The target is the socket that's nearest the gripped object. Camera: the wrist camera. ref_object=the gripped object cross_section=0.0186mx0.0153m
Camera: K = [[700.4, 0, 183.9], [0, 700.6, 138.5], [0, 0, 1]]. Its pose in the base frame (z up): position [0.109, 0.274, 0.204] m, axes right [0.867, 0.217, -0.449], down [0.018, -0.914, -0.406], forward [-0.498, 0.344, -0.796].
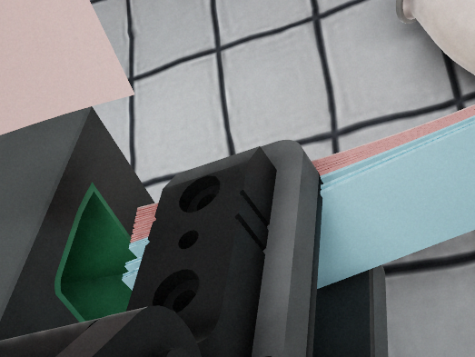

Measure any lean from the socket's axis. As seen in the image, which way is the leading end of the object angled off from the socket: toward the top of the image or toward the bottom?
bottom
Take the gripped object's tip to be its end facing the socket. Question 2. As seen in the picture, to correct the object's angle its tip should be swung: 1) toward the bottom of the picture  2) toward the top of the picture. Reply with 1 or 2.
2
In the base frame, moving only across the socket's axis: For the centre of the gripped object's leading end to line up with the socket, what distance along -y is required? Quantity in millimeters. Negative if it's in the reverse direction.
0.6
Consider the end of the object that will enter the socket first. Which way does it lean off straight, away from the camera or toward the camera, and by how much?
Away from the camera, 3°
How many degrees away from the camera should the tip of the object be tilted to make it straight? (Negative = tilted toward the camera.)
-3°
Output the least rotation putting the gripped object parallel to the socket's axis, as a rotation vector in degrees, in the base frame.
[-1, 5, -7]
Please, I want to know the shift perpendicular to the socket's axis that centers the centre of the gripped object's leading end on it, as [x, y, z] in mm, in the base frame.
[0.2, -0.6, 2.6]
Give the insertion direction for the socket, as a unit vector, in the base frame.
[-0.97, -0.25, 0.00]
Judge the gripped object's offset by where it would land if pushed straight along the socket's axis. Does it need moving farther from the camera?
No.
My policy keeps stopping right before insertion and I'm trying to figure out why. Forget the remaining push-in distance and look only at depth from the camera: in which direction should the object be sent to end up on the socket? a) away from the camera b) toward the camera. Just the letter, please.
b
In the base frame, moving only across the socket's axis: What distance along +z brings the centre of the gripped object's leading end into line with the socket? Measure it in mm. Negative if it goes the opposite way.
2.6
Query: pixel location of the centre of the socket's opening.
(109, 278)
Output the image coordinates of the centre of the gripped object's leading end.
(156, 272)
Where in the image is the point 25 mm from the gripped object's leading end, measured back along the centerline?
(284, 230)
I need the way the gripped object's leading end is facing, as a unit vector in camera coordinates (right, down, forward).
[-0.84, 0.35, 0.41]
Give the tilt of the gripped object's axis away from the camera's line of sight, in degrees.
60
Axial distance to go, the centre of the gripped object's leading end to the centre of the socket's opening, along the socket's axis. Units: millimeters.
7.9 mm
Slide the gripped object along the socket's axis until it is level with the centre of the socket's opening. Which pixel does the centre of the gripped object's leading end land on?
(117, 278)
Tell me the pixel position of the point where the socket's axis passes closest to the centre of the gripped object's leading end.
(148, 272)
